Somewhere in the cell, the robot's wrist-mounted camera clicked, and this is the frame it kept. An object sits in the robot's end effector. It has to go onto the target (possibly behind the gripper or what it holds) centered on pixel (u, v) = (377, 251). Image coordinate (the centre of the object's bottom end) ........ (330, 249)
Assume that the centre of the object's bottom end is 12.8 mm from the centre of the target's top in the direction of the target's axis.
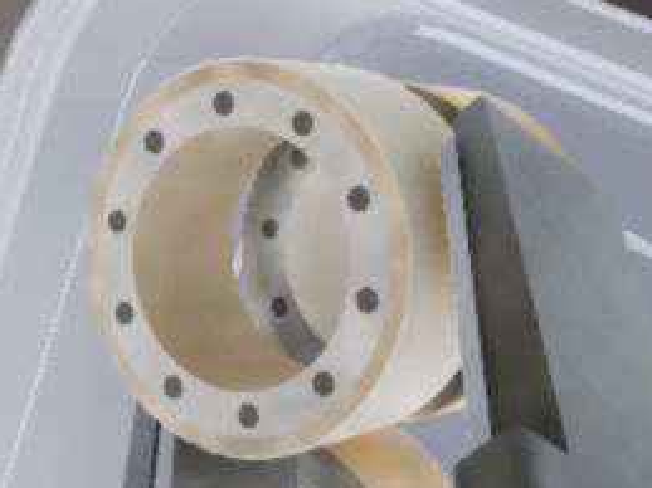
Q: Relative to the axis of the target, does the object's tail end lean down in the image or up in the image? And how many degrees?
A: 1° down
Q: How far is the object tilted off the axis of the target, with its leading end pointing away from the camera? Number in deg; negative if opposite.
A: 1
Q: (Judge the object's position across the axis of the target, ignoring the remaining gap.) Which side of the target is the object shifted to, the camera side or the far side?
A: The camera side, 2 mm.
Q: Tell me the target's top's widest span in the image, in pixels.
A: 344
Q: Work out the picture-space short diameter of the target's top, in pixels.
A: 289
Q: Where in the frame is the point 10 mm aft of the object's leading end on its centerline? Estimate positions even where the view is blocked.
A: (279, 254)
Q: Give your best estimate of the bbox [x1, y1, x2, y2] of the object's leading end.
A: [184, 66, 494, 432]
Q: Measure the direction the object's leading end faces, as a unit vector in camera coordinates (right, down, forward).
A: [0.50, -0.02, 0.87]
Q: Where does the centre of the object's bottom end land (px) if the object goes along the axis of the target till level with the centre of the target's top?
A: (389, 245)
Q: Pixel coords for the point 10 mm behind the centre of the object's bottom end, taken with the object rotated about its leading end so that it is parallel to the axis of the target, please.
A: (278, 252)
